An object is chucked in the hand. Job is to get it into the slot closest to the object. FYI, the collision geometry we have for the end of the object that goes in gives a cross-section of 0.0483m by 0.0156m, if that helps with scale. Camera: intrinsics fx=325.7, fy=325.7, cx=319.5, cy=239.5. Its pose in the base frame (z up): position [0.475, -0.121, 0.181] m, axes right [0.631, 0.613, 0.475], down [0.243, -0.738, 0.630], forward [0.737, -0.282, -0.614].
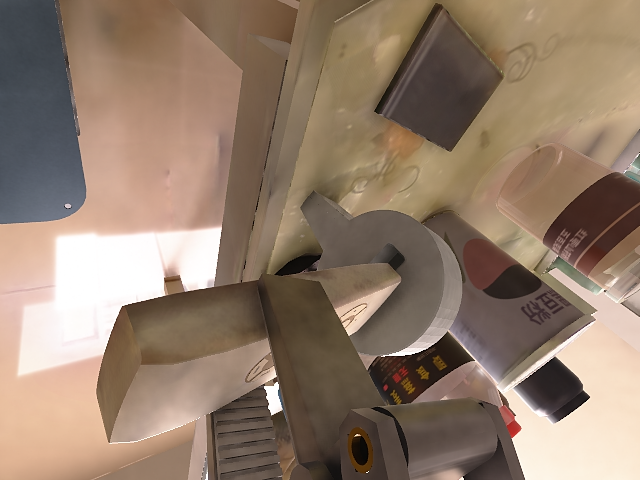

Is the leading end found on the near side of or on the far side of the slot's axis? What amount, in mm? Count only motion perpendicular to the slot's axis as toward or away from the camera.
8 mm to the near side

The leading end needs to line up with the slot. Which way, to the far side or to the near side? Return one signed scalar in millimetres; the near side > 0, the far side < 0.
-8

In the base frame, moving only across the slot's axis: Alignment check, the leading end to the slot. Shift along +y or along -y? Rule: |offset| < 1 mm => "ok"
+y

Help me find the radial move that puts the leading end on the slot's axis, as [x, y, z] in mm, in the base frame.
[0.0, 4.4, -12.9]

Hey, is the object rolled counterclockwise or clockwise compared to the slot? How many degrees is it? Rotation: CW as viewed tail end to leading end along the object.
2 degrees clockwise

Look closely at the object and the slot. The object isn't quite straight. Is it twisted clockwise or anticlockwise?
clockwise

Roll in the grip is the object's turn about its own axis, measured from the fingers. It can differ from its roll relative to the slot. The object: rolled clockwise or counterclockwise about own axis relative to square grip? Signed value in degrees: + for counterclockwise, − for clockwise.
-2

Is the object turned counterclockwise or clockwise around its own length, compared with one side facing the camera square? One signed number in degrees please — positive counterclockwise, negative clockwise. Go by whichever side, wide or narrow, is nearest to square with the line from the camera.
25

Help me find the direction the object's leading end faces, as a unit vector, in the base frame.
[0.96, 0.23, -0.18]

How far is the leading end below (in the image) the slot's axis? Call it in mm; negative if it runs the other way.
11

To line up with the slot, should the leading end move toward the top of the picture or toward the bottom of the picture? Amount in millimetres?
11 mm up

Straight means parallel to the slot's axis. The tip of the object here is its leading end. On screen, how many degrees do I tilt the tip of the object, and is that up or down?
17°, down

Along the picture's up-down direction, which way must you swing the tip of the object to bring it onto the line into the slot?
Downward
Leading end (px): (372, 298)
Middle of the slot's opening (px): (370, 278)
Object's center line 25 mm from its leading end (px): (346, 307)
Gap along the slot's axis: 6 mm
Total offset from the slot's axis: 14 mm
